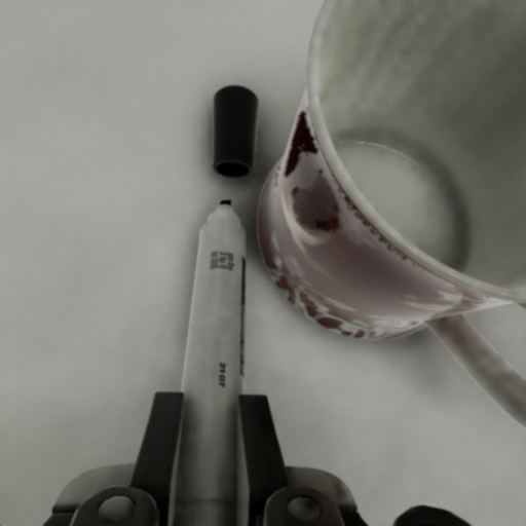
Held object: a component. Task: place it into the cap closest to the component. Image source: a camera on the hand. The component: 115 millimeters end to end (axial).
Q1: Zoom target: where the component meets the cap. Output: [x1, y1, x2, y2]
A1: [170, 120, 310, 260]
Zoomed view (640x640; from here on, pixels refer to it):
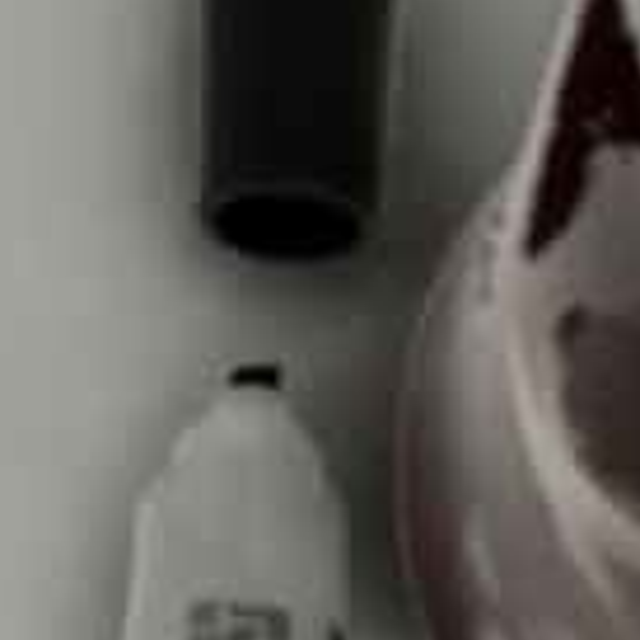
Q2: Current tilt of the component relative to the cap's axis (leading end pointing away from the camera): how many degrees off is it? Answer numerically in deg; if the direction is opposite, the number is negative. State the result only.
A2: 29
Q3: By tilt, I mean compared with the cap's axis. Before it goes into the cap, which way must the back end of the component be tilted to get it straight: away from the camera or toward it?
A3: The back end must be tilted 29° away from the camera.
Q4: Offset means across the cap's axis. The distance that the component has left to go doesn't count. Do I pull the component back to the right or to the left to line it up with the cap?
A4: right
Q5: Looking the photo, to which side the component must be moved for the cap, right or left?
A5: Right
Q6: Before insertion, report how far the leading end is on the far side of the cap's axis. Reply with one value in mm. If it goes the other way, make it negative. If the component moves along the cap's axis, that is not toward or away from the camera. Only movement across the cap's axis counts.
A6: 0.2
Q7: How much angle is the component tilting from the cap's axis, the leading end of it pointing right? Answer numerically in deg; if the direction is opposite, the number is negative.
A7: 0
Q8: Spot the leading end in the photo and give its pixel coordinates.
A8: (259, 371)
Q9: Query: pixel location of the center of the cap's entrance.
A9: (288, 224)
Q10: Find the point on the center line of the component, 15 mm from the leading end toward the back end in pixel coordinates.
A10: (252, 489)
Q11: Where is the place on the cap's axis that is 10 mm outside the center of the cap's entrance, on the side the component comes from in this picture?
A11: (282, 330)
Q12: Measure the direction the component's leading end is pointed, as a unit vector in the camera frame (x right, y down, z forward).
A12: [-0.02, -0.73, 0.68]
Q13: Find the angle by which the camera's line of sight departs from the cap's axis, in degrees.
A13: 63
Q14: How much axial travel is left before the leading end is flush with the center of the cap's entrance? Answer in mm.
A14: 13.9 mm
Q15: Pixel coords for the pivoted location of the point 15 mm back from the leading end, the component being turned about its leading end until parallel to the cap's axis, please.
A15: (249, 537)
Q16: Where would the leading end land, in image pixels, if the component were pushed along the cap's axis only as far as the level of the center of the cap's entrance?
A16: (268, 224)
